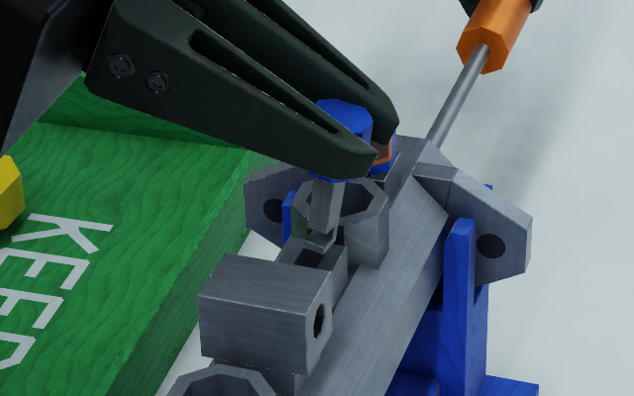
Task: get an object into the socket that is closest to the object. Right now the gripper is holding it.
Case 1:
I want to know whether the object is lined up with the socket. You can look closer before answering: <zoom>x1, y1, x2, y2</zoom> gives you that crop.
<zoom>260, 160, 400, 300</zoom>
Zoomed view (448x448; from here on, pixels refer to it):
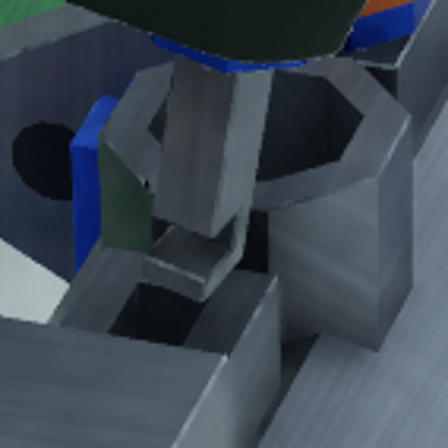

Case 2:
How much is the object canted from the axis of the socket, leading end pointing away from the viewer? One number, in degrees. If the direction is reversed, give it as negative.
4

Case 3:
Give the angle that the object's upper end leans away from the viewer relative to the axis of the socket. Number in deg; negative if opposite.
-4

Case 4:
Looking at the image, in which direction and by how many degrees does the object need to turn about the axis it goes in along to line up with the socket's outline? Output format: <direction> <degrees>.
counterclockwise 8

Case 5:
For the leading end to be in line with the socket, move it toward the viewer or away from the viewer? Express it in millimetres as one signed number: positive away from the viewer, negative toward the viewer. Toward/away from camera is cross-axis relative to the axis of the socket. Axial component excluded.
1.5

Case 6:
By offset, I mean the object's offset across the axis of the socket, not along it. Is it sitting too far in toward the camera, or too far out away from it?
Too far in toward the camera

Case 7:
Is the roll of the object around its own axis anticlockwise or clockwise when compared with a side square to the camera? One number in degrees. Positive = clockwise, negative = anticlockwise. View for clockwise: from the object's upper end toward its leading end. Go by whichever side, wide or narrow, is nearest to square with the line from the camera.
21

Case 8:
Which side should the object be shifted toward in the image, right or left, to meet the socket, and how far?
Left, 2.9 mm

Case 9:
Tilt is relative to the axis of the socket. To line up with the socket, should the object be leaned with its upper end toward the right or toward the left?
Its upper end should be leaned toward the left.

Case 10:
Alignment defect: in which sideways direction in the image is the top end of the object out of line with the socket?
Right

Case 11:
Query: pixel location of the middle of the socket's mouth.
(158, 316)

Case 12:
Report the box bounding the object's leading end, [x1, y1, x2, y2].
[138, 232, 243, 305]

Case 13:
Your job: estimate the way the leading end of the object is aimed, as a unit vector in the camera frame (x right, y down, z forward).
[-0.13, 0.80, 0.59]

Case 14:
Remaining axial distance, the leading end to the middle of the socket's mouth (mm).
5.8 mm

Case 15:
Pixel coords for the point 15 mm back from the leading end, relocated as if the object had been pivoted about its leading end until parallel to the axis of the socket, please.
(187, 118)

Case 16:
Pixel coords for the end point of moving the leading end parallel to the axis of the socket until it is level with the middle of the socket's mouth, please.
(192, 325)
